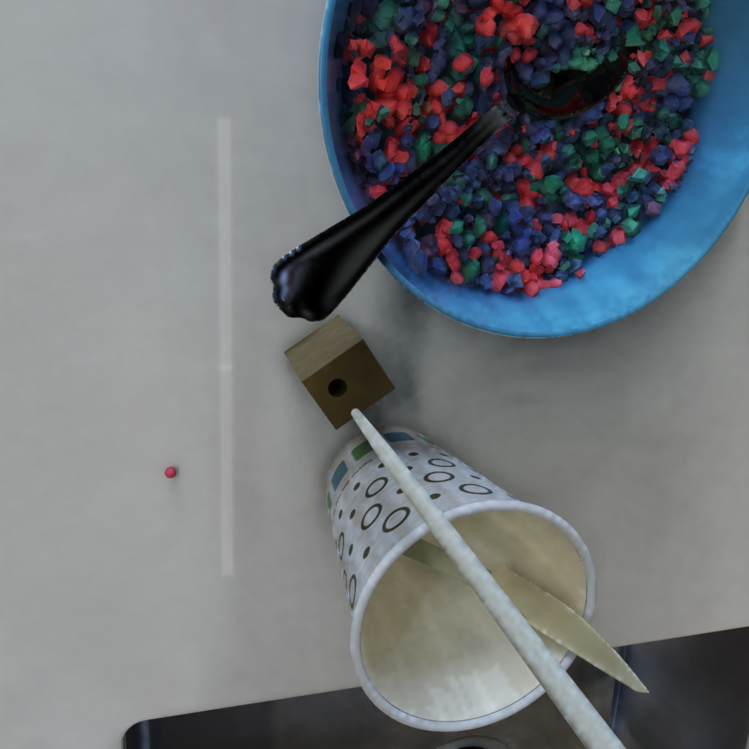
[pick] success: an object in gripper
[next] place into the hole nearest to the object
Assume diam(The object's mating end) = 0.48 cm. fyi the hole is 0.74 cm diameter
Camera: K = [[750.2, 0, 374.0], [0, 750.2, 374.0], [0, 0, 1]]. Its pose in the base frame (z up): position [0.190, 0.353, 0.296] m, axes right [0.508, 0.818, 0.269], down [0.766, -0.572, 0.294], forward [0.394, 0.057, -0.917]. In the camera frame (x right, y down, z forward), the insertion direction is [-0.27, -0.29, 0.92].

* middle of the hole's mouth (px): (337, 387)
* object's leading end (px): (355, 412)
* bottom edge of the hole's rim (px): (337, 397)
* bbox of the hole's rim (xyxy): [328, 378, 346, 397]
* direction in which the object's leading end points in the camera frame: [-0.28, -0.29, 0.92]
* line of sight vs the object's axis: 25°
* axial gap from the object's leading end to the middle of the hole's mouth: 24.5 mm
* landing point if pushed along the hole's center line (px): (339, 390)

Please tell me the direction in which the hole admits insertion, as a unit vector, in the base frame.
[0.00, 0.00, -1.00]

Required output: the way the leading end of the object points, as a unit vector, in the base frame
[0.00, -0.01, -1.00]

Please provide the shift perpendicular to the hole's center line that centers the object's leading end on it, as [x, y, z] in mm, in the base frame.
[-1.5, 0.0, 0.0]

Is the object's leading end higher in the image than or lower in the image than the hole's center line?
lower

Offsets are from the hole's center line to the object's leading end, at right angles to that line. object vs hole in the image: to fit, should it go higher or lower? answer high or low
high
